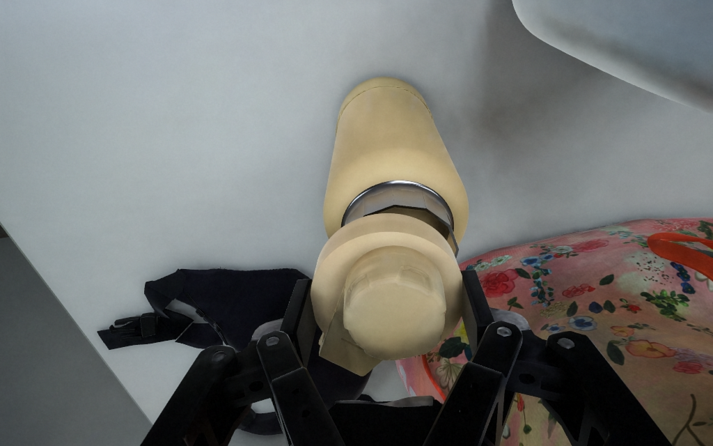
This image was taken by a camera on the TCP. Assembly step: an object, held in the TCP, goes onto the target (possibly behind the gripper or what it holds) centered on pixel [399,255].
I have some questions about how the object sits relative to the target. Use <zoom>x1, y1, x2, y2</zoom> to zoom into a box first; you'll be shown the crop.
<zoom>260, 150, 510, 400</zoom>
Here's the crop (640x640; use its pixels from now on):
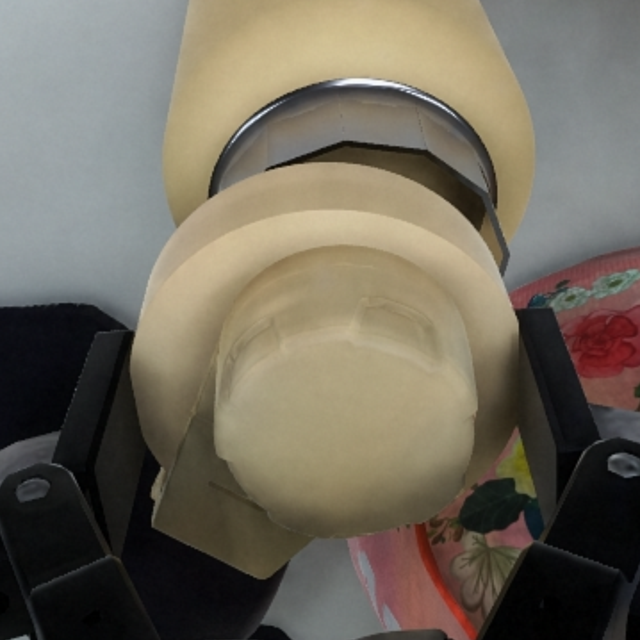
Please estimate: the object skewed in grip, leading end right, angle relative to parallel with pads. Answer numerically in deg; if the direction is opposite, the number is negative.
-1.5
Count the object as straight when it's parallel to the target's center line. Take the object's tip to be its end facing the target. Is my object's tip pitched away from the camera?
Yes.
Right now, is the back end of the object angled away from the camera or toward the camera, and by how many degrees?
Toward the camera, 6.3 degrees
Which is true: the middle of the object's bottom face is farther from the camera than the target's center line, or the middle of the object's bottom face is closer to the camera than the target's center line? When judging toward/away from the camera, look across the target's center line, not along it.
Closer
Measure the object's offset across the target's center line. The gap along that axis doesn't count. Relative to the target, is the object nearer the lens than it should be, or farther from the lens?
Nearer
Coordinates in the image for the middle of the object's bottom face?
(322, 326)
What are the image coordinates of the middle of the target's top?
(358, 270)
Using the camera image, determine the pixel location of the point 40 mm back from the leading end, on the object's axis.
(330, 466)
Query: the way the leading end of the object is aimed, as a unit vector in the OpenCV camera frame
[0.04, -0.42, 0.91]
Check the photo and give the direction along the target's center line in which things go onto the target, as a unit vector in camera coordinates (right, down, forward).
[0.02, -0.52, 0.85]
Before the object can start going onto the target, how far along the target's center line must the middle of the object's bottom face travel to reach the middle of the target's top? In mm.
22.1 mm
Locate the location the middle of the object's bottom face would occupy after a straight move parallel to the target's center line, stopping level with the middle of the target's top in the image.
(318, 260)
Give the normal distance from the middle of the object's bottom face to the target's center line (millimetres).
8.8 mm
